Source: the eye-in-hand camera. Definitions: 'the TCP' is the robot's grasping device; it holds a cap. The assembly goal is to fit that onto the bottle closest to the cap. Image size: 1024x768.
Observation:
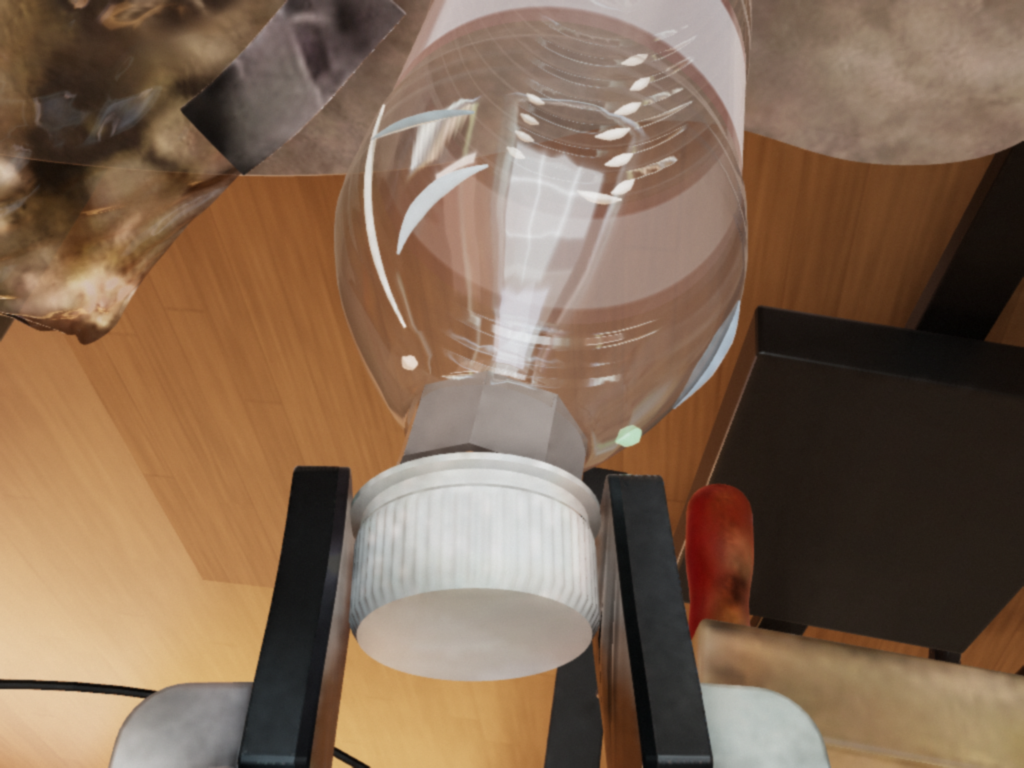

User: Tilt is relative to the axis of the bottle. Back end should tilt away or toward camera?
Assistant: toward

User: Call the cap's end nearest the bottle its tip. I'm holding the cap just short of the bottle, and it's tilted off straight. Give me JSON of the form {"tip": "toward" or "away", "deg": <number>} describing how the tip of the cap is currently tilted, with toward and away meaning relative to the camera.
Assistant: {"tip": "toward", "deg": 3}

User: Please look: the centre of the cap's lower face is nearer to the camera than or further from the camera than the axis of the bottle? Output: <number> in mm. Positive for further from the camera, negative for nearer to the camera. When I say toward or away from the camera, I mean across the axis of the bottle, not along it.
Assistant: -2.9

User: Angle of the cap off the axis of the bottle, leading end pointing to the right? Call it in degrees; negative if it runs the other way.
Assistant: -11

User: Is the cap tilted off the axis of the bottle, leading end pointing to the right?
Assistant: no

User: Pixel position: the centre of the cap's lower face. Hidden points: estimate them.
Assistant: x=475, y=517

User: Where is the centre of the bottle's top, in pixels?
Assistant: x=480, y=503

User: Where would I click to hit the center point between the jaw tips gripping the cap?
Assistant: x=475, y=516

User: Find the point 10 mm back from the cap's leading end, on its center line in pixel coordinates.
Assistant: x=475, y=593

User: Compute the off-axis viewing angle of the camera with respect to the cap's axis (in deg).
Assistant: 61

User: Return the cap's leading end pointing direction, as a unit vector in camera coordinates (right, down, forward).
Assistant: [-0.02, -0.80, 0.59]

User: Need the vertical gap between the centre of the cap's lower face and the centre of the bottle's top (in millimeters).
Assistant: 4.1

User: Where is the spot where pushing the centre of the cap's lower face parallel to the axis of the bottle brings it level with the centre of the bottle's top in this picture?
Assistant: x=481, y=490
